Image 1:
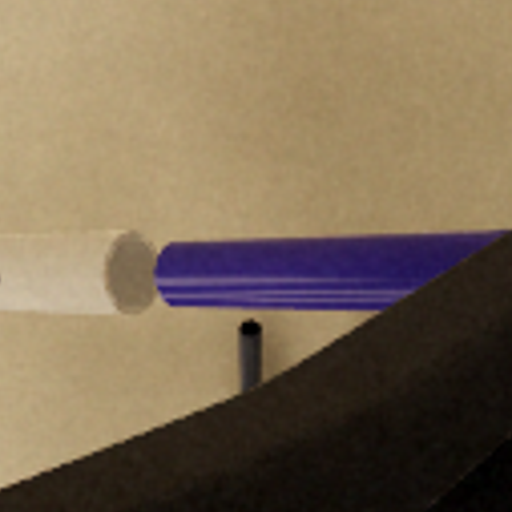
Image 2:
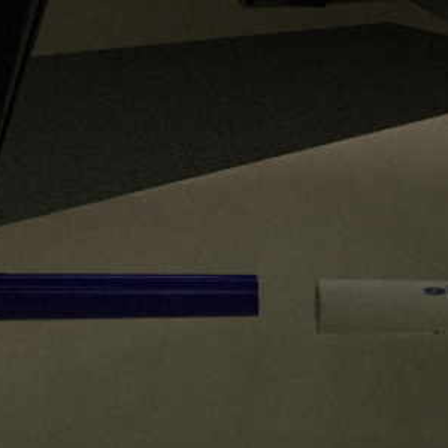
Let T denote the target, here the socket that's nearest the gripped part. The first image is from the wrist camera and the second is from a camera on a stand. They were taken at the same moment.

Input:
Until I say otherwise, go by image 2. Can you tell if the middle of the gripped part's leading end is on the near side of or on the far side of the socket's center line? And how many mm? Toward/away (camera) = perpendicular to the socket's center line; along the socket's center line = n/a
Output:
near side, 3.0 mm

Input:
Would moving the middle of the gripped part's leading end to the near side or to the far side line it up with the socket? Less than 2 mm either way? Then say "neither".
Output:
far side

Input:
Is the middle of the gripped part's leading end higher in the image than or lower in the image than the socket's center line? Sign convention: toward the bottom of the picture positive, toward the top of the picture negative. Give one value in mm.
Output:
-1.7

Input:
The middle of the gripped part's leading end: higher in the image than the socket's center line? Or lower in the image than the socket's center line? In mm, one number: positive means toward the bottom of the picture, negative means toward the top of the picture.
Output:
-1.7
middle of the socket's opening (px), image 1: (132, 273)
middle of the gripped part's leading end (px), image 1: (177, 274)
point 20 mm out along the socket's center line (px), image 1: (298, 274)
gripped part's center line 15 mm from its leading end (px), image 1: (312, 273)
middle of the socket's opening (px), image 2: (317, 307)
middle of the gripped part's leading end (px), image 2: (257, 295)
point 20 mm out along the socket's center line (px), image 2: (177, 307)
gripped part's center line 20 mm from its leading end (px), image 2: (109, 296)
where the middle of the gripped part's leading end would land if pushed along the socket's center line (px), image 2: (320, 295)
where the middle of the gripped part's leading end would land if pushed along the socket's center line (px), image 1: (107, 273)

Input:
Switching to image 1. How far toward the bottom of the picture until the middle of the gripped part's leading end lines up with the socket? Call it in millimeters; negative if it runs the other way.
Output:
-0.1
